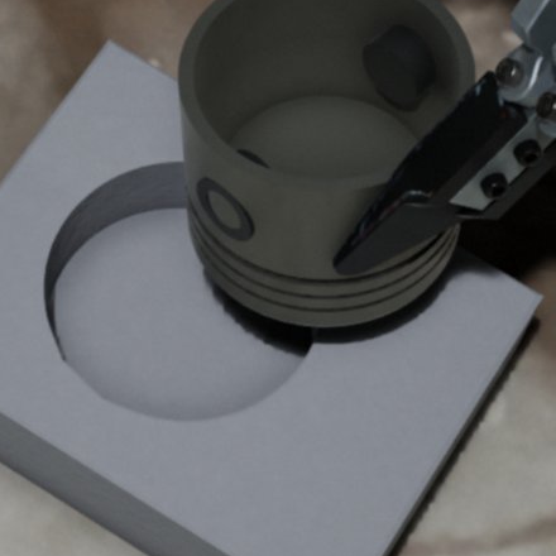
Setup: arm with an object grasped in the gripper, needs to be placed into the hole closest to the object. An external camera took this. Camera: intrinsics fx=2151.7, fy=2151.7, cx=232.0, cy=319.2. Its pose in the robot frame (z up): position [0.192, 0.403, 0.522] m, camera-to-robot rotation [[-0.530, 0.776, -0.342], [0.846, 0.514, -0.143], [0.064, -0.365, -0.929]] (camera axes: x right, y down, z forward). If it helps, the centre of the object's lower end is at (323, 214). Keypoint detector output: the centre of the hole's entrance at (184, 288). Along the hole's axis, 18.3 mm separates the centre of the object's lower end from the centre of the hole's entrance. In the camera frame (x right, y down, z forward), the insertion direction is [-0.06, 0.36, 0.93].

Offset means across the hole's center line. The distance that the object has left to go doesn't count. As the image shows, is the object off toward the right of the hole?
Yes
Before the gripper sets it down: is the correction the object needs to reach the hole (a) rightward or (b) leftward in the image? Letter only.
b
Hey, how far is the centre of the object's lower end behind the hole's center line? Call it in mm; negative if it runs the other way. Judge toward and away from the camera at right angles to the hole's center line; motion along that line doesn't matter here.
16
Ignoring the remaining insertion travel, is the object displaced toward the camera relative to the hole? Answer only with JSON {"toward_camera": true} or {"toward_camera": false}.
{"toward_camera": false}
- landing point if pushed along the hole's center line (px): (315, 247)
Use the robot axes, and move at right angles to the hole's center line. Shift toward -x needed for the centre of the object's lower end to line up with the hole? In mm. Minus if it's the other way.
-26
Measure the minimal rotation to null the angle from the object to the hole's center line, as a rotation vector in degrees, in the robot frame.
[-10, 7, 0]
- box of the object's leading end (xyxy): [188, 108, 459, 328]
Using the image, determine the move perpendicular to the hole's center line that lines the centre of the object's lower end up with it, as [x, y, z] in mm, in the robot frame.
[25.7, -20.0, 0.0]
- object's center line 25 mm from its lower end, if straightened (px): (335, 167)
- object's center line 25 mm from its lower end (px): (325, 146)
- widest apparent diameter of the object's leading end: 272 px
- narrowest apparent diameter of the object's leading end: 219 px
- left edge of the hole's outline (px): (43, 262)
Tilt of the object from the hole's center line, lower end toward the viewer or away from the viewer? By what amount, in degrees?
toward, 11 degrees
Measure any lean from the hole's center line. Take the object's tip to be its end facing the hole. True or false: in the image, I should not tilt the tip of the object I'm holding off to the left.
False
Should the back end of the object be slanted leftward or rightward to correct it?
It should be slanted rightward.
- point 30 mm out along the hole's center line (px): (190, 235)
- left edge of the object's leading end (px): (189, 199)
